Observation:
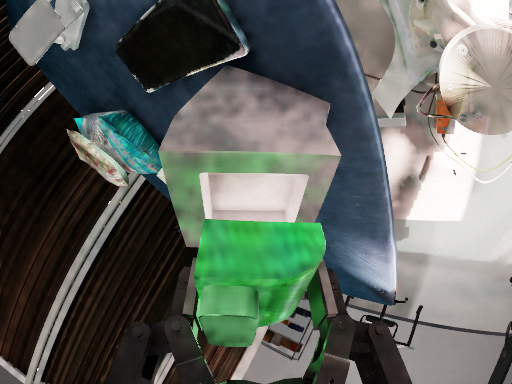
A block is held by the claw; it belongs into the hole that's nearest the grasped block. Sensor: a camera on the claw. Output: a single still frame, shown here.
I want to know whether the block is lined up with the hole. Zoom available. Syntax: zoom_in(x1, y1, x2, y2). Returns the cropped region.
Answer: zoom_in(90, 80, 390, 380)
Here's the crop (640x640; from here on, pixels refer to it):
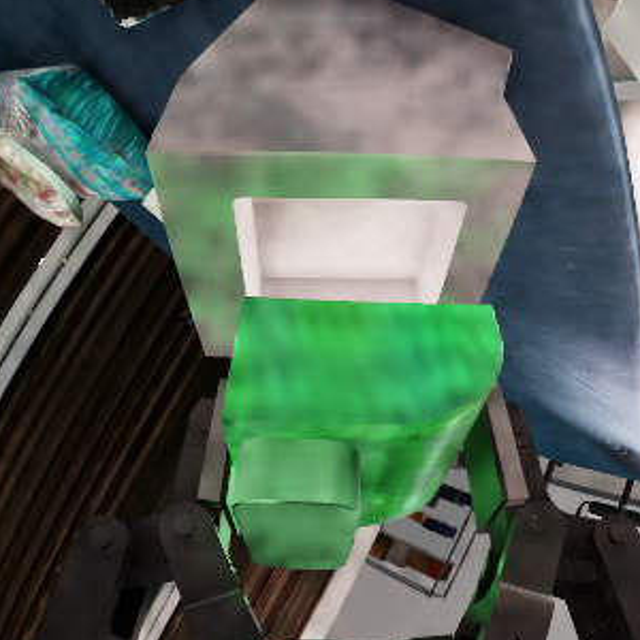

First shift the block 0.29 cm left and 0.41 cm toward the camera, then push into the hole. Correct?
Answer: Not yet. Tilt the block's rear end 8° away from the camera, pivoting on its leading end. Then make that move, and push it straight in.
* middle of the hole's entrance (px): (345,280)
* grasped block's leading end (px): (359,378)
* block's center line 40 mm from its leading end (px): (363,509)
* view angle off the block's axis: 55°
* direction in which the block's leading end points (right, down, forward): [-0.02, -0.63, 0.77]
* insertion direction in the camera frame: [-0.04, -0.73, 0.68]
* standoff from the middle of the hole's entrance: 3.30 cm
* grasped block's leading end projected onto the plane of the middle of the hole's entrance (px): (354,288)
